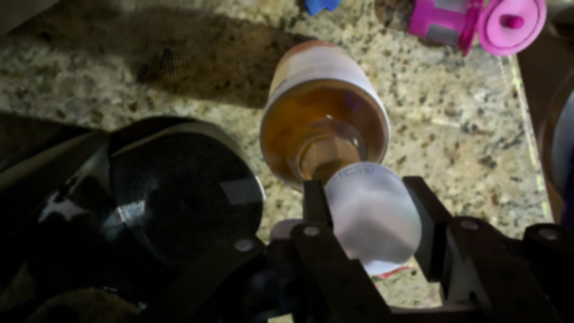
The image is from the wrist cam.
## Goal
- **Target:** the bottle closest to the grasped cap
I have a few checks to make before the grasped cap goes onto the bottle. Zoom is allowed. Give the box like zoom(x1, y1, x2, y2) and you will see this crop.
zoom(260, 90, 460, 290)
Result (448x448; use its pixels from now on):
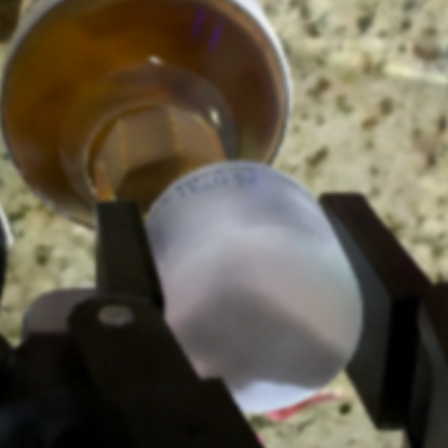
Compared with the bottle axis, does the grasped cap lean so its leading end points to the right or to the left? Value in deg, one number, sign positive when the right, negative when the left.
+1
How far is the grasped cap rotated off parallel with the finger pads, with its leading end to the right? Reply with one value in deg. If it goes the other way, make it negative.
+4
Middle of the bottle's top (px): [170, 215]
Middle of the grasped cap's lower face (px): [233, 249]
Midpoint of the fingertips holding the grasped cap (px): [222, 249]
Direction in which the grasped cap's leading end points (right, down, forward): [0.04, -0.36, 0.93]
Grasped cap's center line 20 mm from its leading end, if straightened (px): [252, 312]
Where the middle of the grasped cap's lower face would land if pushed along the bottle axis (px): [222, 211]
